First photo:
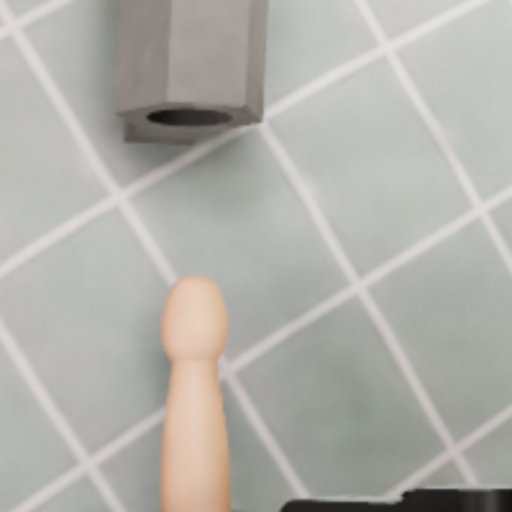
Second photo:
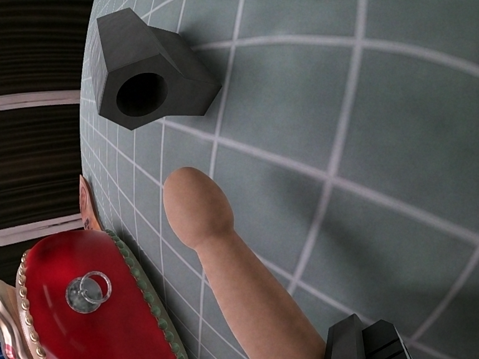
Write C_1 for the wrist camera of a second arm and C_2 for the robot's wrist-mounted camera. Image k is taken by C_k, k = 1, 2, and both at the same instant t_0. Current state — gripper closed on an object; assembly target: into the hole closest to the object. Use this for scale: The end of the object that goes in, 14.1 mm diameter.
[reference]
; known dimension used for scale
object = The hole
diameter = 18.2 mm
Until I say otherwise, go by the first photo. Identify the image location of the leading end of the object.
(194, 275)
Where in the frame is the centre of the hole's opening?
(189, 117)
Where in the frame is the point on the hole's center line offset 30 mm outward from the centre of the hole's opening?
(184, 257)
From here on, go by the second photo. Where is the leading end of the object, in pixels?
(178, 173)
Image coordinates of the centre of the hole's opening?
(142, 96)
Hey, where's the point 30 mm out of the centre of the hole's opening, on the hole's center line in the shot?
(175, 165)
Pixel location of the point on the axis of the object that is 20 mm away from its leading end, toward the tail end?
(219, 247)
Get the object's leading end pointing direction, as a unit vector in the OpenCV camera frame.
[-0.52, -0.78, 0.33]
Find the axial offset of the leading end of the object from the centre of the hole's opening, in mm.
34
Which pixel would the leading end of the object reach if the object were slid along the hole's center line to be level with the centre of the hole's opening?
(139, 91)
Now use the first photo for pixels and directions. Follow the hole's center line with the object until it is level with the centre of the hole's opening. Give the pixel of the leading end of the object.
(199, 116)
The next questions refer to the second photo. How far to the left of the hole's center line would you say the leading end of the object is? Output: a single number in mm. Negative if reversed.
0
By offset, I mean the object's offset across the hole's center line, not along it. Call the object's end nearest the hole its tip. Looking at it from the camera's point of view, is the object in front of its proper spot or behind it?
front
